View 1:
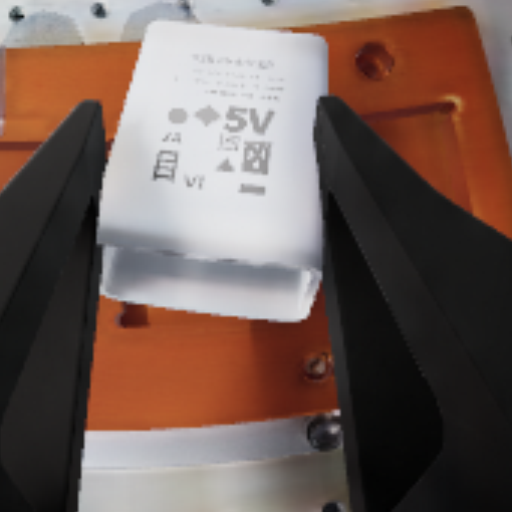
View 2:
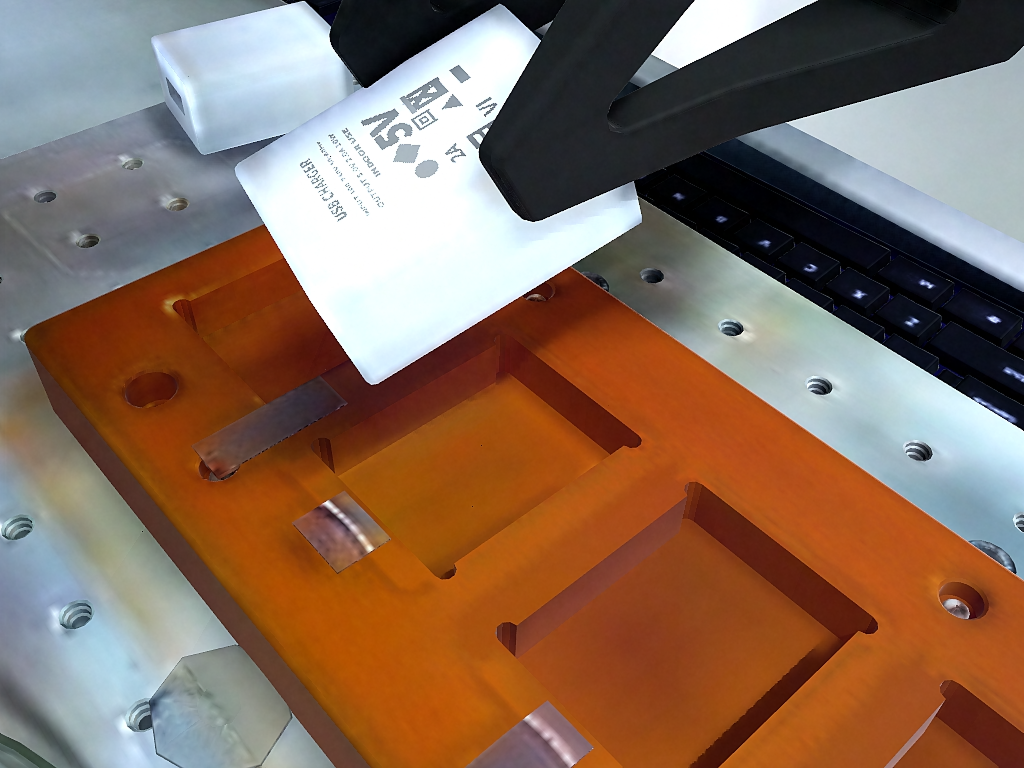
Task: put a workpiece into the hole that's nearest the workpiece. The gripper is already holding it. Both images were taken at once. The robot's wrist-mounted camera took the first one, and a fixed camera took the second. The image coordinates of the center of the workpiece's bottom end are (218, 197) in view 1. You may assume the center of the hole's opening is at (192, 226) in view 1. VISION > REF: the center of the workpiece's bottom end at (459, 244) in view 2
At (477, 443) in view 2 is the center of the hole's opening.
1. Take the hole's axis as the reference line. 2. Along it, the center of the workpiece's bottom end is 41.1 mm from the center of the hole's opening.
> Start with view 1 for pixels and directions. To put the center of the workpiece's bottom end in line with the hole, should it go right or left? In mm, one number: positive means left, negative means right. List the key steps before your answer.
Lower end at (218, 197), hole at (192, 226)
Gap along the axis ≈ 41.1 mm
Pushed straight in, it lands at (213, 226)
Its miss has a component of 20.9 px right
Scale that way ≈ 4.32 px/mm
Offset = 20.9 / 4.32 = 4.8 mm
Answer: 4.8

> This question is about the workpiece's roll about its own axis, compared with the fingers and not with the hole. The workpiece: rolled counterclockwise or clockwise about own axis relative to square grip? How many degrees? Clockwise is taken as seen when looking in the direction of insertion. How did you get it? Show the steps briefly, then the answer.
Across its lower end, its midline runs from (129, 185) to (309, 206)
Square in the fingers, that would run from (127, 197) to (309, 194)
So it's rolled about 9° clockwise
Answer: 9 deg clockwise

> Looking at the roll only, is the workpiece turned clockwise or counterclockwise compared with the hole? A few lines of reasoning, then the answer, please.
Across its lower end, its midline runs from (129, 185) to (309, 206)
Matched to the hole, that would run from (127, 203) to (308, 188)
So it's rolled about 13° clockwise
Answer: clockwise

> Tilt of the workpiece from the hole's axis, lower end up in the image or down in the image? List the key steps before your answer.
Lower end at (218, 197)
20 mm back along its center line: (221, 137)
If it were straight, that would be at (223, 176)
The difference has a component of 40.2 px up in the image
At about 6.05 px/mm, that's 40.2 / 6.05 = 6.6 mm
Its top leans asin(6.6 / 20) = 19° that way, so its lower end points down in the image
Answer: down
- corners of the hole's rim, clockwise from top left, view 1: (105, 137), (263, 125), (286, 315), (115, 329)
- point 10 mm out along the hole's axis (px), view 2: (477, 404)
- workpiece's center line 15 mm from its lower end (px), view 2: (429, 176)
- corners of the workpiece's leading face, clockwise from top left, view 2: (292, 258), (532, 114), (642, 229), (374, 394)
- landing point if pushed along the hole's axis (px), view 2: (462, 426)
